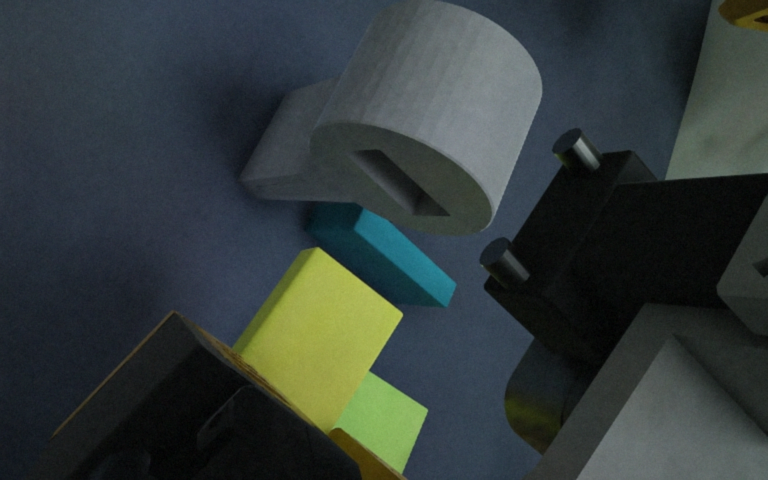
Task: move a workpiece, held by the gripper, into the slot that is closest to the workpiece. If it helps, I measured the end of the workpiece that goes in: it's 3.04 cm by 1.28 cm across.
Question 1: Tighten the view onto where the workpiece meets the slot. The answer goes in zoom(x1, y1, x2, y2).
zoom(180, 60, 560, 440)
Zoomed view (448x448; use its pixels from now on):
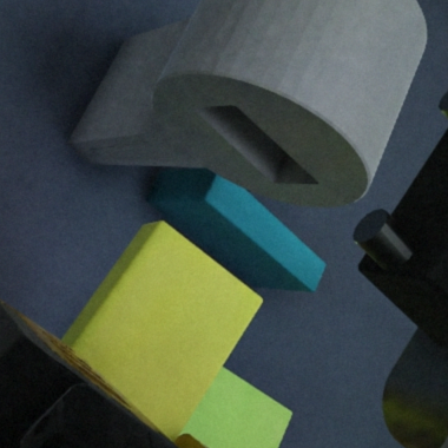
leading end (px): (204, 260)
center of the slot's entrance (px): (257, 146)
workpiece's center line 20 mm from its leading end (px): (155, 333)
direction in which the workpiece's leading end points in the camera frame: [0.52, -0.78, 0.34]
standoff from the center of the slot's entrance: 32.3 mm
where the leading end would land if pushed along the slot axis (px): (258, 143)

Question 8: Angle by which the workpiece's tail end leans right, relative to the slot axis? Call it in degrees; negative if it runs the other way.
-9

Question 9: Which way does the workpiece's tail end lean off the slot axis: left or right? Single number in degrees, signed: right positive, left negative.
-9

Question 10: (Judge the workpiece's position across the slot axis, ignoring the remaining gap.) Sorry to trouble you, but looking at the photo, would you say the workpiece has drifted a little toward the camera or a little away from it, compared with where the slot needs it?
toward

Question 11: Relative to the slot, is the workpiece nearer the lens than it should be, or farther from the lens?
Nearer

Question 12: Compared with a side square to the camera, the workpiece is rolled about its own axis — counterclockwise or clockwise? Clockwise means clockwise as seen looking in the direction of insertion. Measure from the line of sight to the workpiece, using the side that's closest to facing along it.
clockwise

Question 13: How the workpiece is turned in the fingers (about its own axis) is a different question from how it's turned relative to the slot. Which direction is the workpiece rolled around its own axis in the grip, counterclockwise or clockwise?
counterclockwise

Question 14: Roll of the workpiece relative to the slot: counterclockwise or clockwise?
counterclockwise
